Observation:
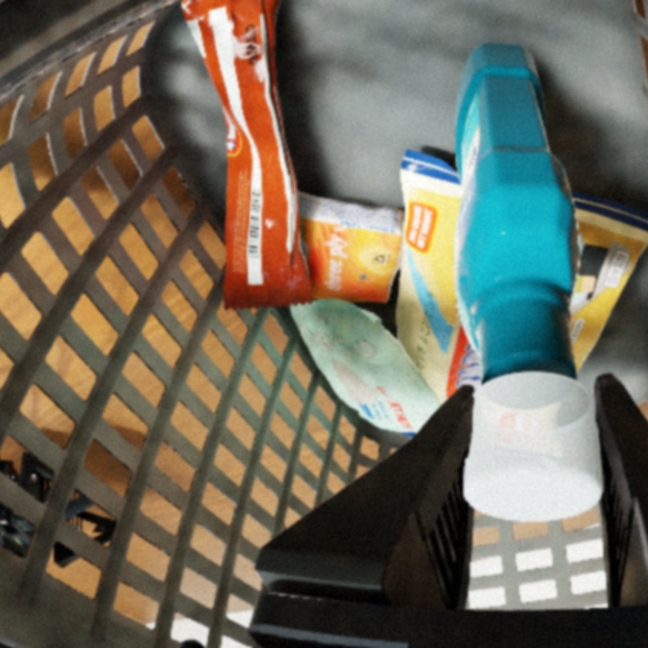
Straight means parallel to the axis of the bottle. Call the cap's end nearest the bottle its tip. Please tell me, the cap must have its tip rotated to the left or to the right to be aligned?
To the left.
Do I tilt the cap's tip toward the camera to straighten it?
No.
